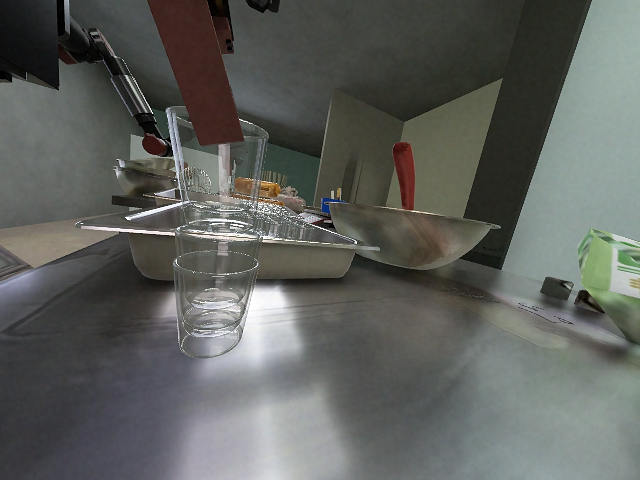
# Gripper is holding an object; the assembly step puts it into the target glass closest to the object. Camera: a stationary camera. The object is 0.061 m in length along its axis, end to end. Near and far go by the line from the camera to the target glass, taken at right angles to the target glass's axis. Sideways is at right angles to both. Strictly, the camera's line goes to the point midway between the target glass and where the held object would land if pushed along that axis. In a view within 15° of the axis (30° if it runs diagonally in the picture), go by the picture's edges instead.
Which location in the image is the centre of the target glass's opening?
[223, 232]
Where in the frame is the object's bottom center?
[222, 225]
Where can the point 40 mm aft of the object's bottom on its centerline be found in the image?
[222, 161]
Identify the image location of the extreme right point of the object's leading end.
[254, 226]
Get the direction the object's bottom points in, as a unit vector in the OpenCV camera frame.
[-0.13, 0.95, 0.28]
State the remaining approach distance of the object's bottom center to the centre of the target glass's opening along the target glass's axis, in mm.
4.3 mm
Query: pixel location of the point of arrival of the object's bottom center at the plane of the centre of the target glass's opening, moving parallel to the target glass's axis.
[222, 231]
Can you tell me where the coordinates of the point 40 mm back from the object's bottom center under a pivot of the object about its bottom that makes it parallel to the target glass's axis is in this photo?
[228, 163]
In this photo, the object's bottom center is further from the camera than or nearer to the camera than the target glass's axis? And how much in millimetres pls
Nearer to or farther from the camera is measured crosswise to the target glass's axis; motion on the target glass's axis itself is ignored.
Unclear from this view: somewhere between 11.0 mm nearer and 5.0 mm further. I'd look again from closer, or from another side.
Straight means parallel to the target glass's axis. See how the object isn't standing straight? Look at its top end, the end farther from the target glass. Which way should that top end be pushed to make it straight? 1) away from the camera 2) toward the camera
1
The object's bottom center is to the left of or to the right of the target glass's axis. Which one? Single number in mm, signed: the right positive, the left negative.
-0.5
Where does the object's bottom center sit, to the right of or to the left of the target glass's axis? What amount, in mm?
Left, 0.5 mm
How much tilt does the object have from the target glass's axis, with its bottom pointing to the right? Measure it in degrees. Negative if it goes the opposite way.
+5
